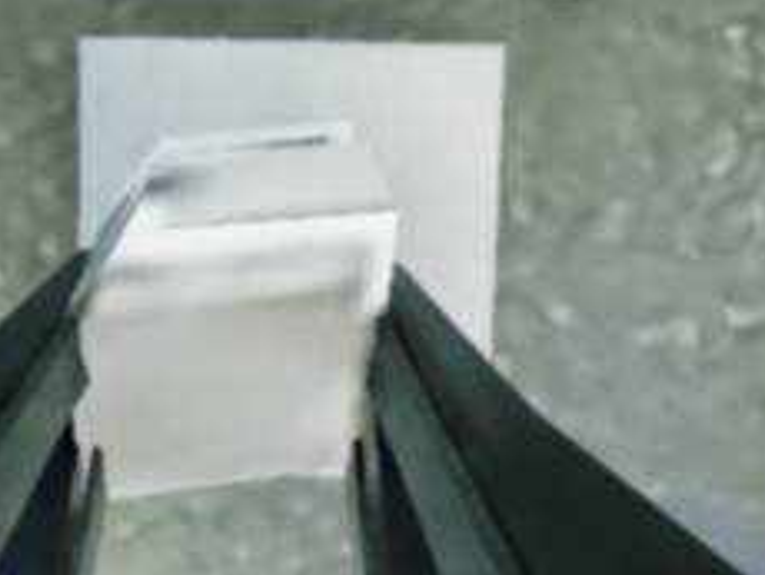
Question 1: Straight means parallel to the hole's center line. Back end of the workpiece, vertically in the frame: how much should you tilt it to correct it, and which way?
12°, up

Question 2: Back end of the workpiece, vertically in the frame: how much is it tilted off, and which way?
12°, down

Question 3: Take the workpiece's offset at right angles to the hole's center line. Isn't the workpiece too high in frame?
Yes

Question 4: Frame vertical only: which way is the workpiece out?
Toward the top

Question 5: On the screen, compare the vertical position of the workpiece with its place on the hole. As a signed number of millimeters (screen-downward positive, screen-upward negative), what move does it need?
+5.6 mm
